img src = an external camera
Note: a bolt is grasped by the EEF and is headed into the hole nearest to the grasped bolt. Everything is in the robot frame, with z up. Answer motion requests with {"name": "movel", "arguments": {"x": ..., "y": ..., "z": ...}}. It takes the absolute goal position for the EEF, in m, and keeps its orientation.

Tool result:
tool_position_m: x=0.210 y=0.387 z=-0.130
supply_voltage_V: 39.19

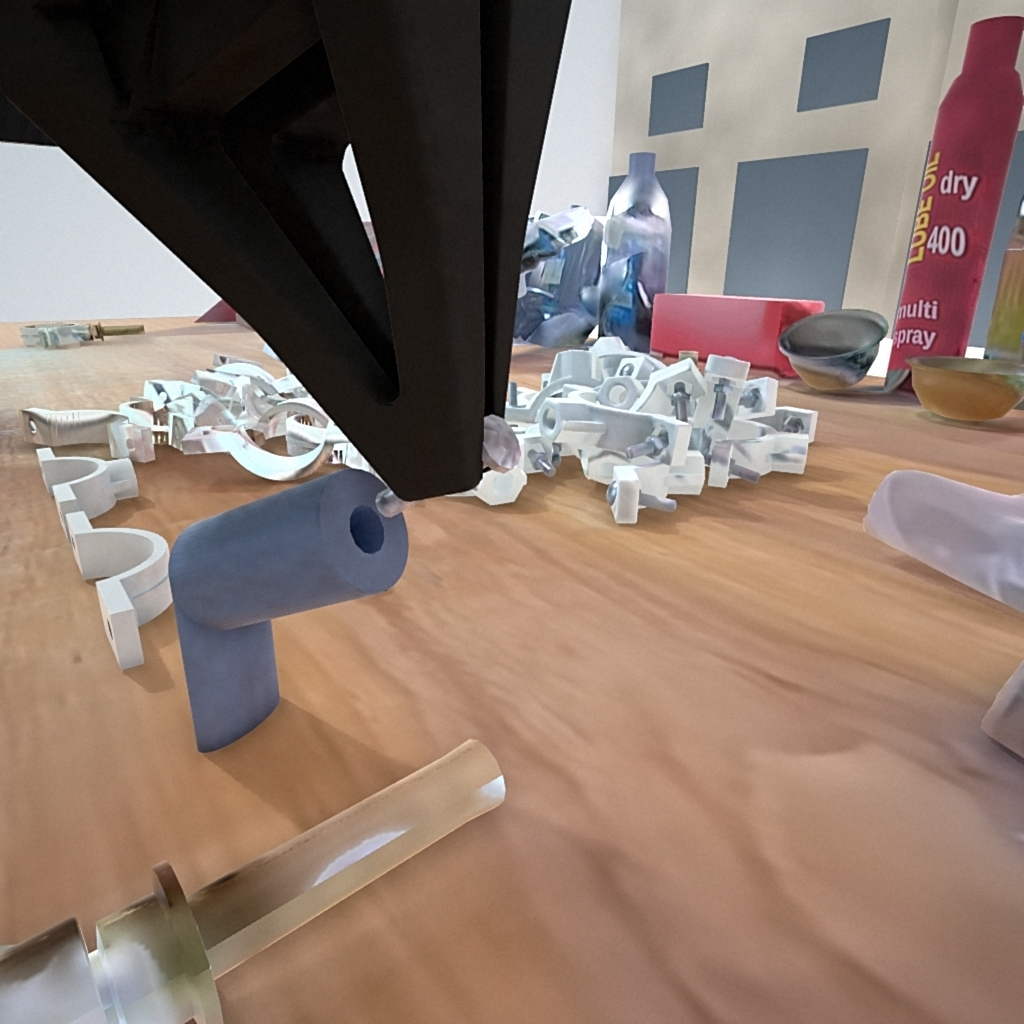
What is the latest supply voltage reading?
39.19 V

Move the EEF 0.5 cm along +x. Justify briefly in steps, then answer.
Now at x=0.210 y=0.387 z=-0.130
Move by x=0.005 y=0.000 z=0.000
x: 0.210 + 0.005 = 0.215
y: 0.387 + 0.000 = 0.387
z: -0.130 + 0.000 = -0.130
Answer: {"name": "movel", "arguments": {"x": 0.215, "y": 0.387, "z": -0.130}}
